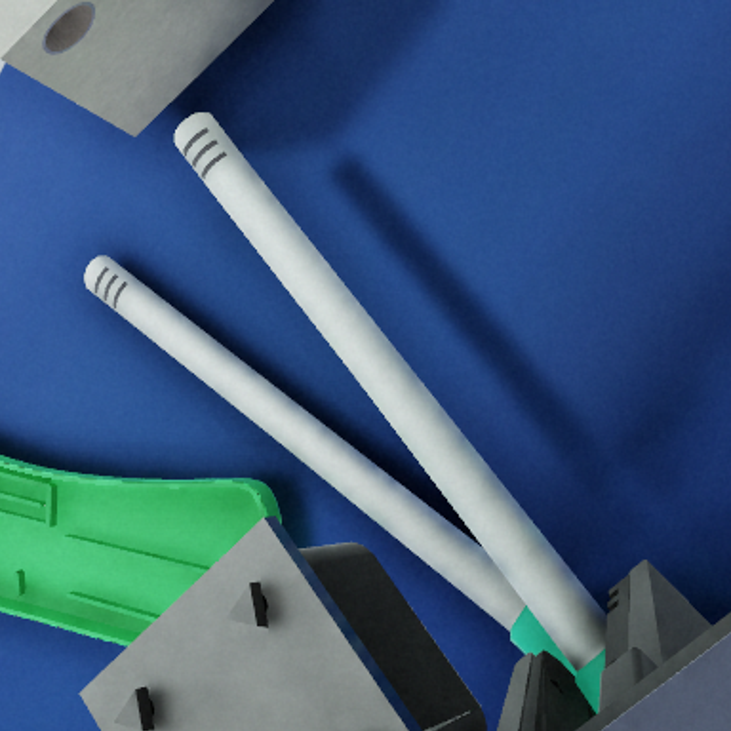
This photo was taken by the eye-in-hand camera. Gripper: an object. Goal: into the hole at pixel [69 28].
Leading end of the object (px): (189, 125)
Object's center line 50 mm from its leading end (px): (374, 347)
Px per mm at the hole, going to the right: 6.5
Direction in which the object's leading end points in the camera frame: [-0.62, -0.76, 0.21]
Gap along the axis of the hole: 15.4 mm
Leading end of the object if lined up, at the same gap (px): (128, 99)
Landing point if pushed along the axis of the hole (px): (134, 60)
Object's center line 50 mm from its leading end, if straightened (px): (377, 347)
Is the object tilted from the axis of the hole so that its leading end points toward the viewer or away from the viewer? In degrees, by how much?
Away, 1°
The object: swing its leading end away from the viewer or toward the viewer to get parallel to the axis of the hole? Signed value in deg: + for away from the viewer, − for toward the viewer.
-1
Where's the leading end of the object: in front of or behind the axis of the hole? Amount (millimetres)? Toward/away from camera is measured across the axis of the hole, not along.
Behind, 19.8 mm
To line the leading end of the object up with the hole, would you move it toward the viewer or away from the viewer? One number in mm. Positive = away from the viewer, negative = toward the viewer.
-19.8
